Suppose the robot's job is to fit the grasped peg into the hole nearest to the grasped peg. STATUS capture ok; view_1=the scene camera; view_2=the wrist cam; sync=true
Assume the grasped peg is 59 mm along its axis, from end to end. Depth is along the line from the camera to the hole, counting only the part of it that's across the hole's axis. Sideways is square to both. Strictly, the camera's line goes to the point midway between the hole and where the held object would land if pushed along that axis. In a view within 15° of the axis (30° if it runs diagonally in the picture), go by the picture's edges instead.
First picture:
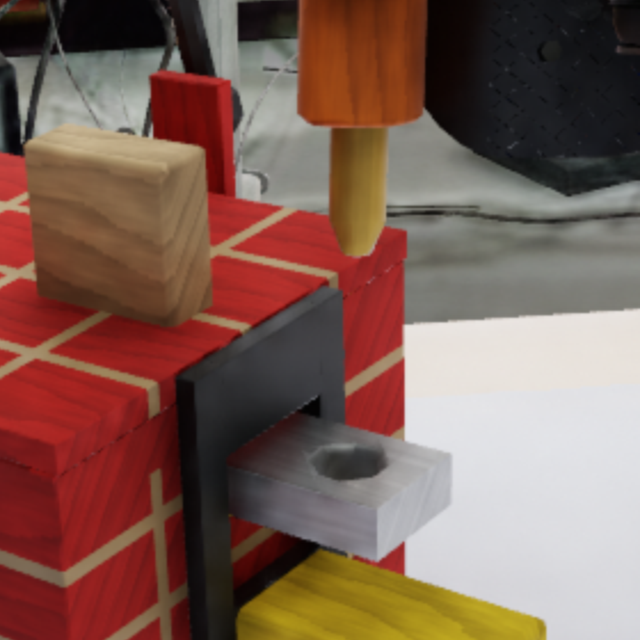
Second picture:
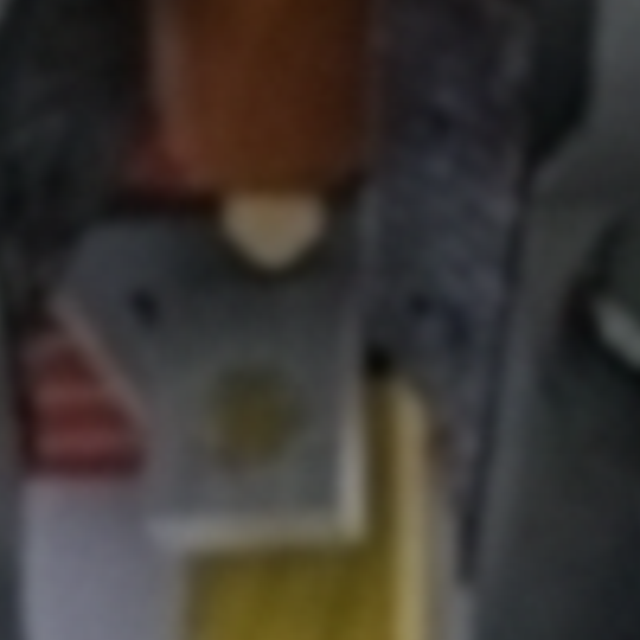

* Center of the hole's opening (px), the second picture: x=244, y=411
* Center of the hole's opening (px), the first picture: x=347, y=461
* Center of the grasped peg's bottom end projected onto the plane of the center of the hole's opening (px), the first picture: x=359, y=430
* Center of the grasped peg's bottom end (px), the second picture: x=273, y=244
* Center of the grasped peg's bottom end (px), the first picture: x=356, y=254
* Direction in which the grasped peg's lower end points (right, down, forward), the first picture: [0.03, 0.97, 0.26]
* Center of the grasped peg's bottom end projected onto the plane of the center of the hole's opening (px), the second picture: x=335, y=369
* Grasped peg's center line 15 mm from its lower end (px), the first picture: x=359, y=122

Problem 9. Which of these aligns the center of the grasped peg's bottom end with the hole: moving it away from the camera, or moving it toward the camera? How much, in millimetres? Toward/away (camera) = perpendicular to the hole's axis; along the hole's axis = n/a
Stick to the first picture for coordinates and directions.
Toward, 7.8 mm

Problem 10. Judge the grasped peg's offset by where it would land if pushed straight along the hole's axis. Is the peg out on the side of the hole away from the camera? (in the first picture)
Yes

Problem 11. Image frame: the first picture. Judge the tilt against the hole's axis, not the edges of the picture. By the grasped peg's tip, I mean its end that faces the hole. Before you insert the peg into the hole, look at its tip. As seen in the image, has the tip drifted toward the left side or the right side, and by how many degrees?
The left side, 2 degrees

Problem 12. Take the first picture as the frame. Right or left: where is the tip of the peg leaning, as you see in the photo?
left
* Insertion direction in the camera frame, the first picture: [0.11, 0.89, 0.45]
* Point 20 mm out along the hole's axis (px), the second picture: x=180, y=306

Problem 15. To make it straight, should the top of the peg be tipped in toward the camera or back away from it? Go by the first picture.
It should be tipped 13 degrees in toward the camera.
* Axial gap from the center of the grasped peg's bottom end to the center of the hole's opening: 22.6 mm
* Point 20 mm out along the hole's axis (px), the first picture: x=344, y=303
